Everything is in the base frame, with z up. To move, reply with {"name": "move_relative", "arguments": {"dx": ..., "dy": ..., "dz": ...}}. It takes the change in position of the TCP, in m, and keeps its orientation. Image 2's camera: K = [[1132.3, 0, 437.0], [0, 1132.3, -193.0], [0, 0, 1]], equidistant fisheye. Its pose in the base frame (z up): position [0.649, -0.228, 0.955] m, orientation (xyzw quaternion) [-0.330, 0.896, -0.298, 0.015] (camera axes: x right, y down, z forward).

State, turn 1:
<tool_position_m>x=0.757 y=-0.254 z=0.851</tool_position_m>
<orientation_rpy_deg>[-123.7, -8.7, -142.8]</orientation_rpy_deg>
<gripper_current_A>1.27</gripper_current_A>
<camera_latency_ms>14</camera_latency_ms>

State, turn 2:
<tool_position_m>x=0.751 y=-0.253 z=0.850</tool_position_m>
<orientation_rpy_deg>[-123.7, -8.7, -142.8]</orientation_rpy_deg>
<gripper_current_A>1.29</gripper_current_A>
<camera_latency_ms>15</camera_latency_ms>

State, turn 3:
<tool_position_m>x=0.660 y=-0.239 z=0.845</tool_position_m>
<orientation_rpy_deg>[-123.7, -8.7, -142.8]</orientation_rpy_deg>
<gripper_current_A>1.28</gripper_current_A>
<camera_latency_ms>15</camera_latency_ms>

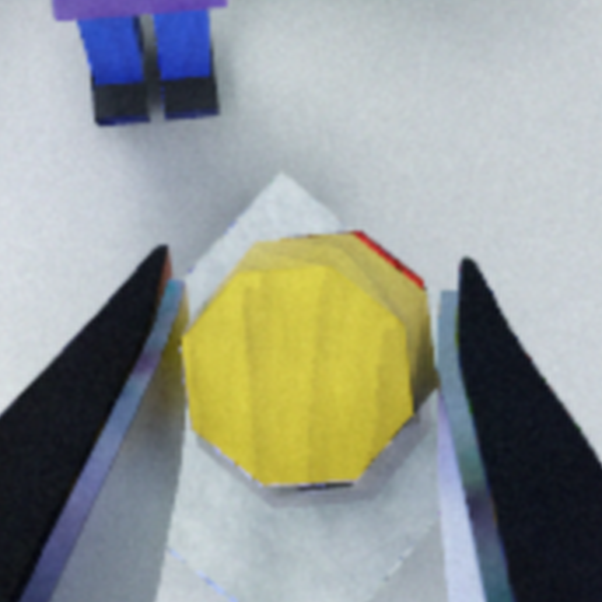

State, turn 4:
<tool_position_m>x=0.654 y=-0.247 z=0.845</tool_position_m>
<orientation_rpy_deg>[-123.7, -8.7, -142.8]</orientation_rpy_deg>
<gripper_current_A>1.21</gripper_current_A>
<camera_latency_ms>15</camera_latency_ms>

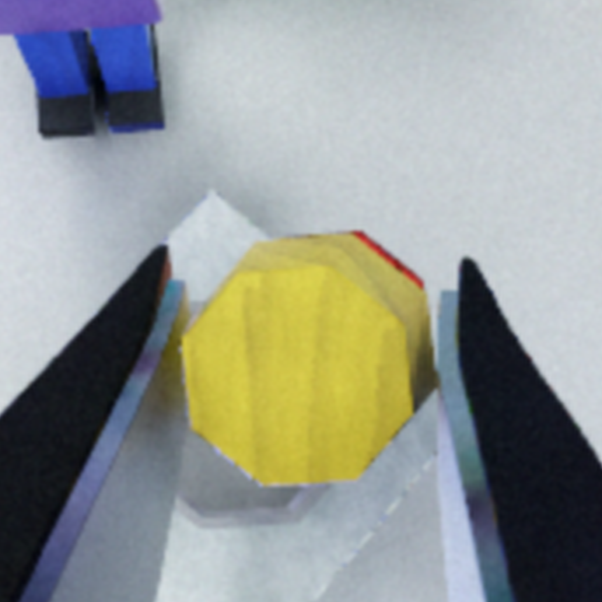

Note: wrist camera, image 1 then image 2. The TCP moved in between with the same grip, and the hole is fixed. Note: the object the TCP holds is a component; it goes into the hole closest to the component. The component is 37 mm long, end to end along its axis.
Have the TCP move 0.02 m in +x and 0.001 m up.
{"name": "move_relative", "arguments": {"dx": 0.020, "dy": 0.000, "dz": 0.001}}
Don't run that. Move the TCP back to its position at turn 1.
{"name": "move_relative", "arguments": {"dx": 0.103, "dy": -0.007, "dz": 0.006}}
